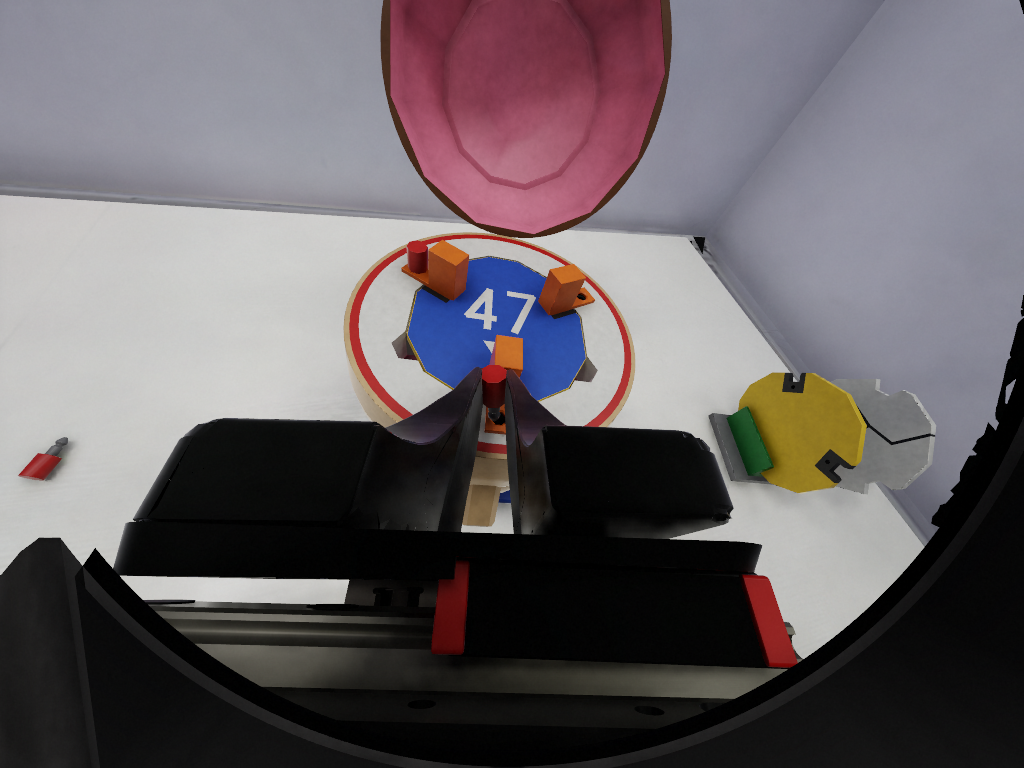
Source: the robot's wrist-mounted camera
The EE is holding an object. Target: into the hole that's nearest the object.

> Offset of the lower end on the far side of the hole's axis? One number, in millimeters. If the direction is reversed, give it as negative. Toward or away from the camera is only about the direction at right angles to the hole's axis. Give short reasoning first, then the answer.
Lower end at (494, 419), hole at (499, 417)
Gap along the axis ≈ 3.3 mm
Pushed straight in, it lands at (493, 422)
Its miss has a component of 6.9 px nearer to the camera
Scale that way ≈ 1.72 px/mm
Offset = 6.9 / 1.72 = 4.0 mm
Final answer: -4.0
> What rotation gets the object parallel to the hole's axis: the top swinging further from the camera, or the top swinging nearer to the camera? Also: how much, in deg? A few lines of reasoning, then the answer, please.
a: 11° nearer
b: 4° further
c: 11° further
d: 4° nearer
Lower end at (494, 419)
30 mm back along its center line: (493, 375)
If it were straight, that would be at (505, 389)
The difference has a component of 10.4 px further from the camera
At about 1.89 px/mm, that's 10.4 / 1.89 = 5.5 mm
Its top leans asin(5.5 / 30) = 11° that way, so its lower end points nearer to the camera
Final answer: a
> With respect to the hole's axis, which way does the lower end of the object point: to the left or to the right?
Right
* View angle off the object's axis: 41°
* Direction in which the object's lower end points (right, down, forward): [-0.03, 0.73, 0.68]
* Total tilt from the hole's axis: 17°
